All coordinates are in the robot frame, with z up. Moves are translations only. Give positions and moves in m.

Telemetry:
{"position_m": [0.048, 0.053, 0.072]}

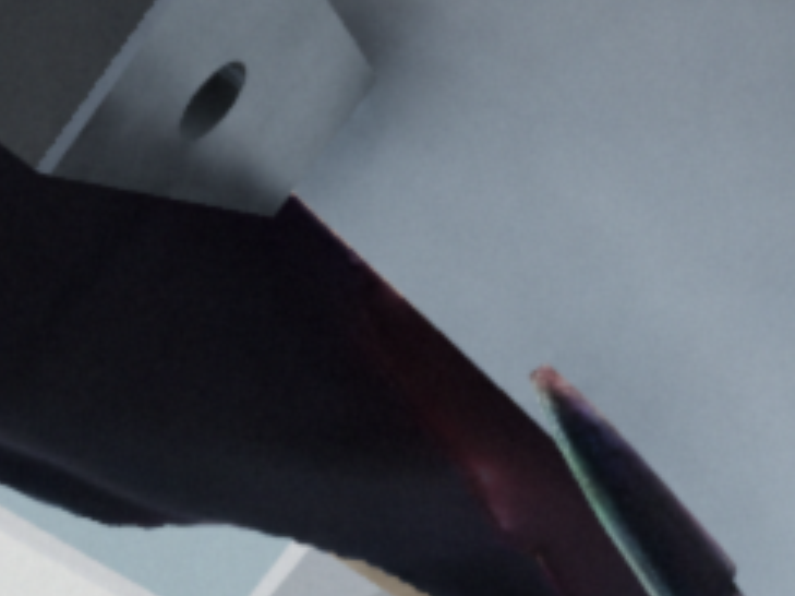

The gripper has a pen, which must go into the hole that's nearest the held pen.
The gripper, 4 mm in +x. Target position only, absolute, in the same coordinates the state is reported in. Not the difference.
[0.052, 0.053, 0.072]
